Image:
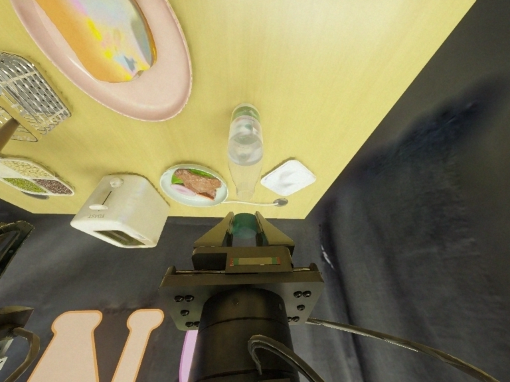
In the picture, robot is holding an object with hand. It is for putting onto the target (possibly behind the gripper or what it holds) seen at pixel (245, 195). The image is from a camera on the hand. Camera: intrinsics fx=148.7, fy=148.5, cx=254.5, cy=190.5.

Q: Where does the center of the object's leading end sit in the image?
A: [244, 219]
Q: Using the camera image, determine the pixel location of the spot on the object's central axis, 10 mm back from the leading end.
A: [244, 227]
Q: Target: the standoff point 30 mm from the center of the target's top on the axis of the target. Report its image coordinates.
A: [245, 215]
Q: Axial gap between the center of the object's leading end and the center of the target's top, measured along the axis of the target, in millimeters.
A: 32 mm
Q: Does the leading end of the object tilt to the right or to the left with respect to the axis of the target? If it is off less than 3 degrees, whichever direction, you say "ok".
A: ok
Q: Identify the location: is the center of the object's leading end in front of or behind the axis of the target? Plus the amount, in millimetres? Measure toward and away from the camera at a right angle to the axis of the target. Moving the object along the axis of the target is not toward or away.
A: Hard to tell from this view: probably between 1 mm in front and 9 mm behind. A closer look or another angle would help.
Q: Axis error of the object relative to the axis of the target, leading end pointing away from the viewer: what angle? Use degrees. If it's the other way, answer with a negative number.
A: 4
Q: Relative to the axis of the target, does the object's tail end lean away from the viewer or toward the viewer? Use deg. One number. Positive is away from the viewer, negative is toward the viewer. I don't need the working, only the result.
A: -4
